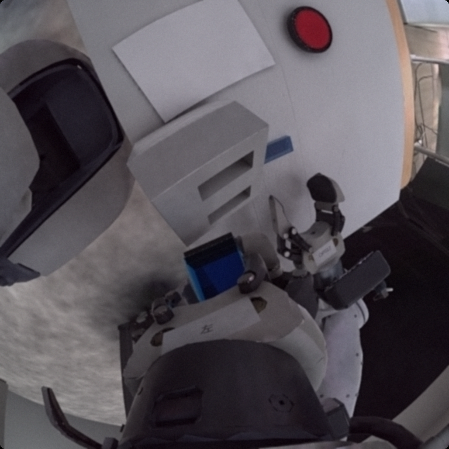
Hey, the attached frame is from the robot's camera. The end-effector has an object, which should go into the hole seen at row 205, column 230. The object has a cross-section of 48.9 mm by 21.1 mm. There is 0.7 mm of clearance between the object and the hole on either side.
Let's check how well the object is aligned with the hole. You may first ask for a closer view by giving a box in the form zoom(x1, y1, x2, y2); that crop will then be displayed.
zoom(100, 130, 270, 300)
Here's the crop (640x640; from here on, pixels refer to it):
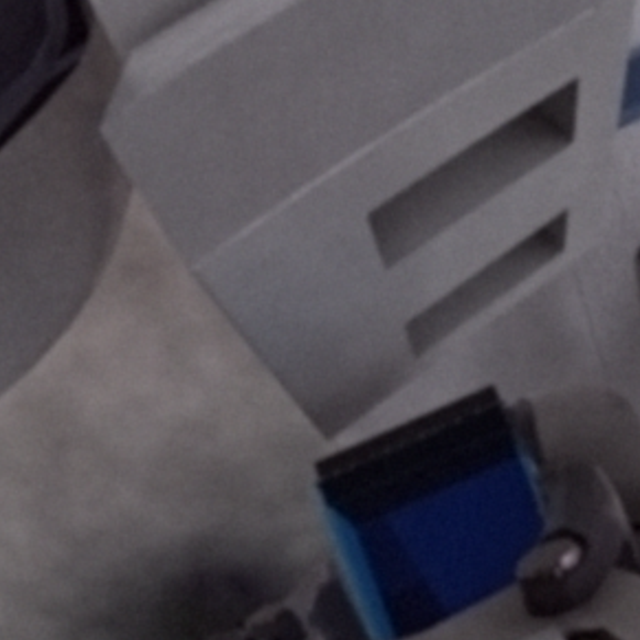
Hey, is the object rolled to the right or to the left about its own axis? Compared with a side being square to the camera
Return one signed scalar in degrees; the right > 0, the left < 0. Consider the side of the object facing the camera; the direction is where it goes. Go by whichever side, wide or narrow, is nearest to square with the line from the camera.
-7.1
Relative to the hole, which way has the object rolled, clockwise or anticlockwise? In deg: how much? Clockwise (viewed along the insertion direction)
anticlockwise, 4.1 deg
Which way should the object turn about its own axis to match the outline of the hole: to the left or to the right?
right
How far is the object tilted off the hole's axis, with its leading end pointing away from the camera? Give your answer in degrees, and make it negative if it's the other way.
13.4
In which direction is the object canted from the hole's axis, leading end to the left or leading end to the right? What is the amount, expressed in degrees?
right, 14.1 deg
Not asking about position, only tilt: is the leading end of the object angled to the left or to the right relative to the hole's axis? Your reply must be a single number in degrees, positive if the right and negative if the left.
14.1
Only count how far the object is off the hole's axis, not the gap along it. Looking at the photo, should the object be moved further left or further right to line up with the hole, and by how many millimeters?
Further right, 38.6 mm
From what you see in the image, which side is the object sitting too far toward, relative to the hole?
The left
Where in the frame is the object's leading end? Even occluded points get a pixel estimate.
[411, 435]
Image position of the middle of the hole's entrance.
[490, 284]
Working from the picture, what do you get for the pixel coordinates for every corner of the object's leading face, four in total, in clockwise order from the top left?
[311, 459], [492, 380], [506, 412], [338, 485]
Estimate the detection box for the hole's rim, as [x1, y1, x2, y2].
[403, 207, 568, 359]
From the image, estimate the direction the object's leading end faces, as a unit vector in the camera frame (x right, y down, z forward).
[-0.34, -0.78, 0.52]
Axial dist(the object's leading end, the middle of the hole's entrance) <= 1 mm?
no
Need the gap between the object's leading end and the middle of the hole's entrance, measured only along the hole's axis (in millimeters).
17.6 mm
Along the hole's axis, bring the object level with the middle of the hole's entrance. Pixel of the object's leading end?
[370, 382]
